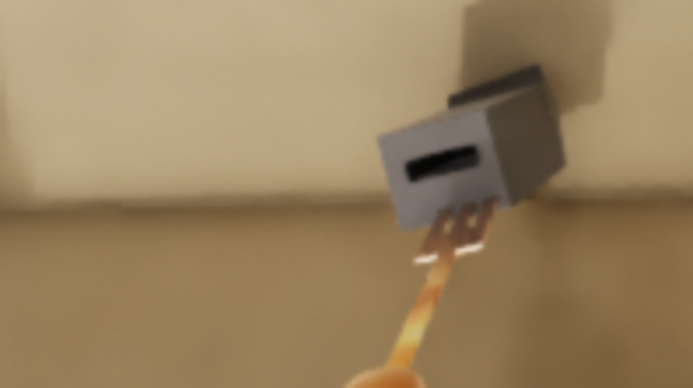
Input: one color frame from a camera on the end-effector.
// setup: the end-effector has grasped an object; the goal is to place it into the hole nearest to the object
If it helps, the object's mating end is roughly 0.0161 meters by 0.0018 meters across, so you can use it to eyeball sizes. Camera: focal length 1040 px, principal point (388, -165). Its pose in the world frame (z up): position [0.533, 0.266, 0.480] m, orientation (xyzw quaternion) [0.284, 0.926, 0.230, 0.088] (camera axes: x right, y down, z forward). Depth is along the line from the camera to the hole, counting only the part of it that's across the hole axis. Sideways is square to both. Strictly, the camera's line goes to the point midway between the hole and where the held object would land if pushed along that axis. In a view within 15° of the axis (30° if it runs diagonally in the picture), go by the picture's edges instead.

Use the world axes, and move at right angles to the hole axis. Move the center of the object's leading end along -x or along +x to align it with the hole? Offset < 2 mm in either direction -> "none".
+x
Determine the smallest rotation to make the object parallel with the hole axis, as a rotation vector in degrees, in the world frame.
[13, 1, 1]
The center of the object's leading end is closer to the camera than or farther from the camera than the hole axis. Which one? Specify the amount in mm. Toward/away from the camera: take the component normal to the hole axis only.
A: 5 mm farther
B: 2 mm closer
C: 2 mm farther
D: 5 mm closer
B
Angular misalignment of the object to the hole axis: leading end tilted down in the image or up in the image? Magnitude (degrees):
up, 14 deg
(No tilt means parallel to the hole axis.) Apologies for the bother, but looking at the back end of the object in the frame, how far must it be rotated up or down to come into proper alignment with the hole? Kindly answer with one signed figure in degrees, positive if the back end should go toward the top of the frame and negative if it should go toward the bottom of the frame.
+14°
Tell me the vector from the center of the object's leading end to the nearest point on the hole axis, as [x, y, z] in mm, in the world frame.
[2.8, -8.6, -7.3]
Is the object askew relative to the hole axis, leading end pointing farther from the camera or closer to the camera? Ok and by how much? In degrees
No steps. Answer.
farther, 1 deg
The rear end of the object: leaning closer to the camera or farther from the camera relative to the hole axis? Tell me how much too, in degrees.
closer, 1 deg
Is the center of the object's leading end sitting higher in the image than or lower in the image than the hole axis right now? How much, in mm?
lower, 11 mm
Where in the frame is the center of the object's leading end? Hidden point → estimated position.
(469, 203)
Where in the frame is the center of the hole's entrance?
(441, 163)
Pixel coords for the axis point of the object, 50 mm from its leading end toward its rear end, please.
(423, 311)
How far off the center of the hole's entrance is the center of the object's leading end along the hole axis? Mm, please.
1 mm
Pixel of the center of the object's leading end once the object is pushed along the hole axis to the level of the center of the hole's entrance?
(471, 203)
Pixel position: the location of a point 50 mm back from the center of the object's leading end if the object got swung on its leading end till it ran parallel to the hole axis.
(389, 258)
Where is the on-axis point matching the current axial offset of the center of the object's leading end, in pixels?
(440, 164)
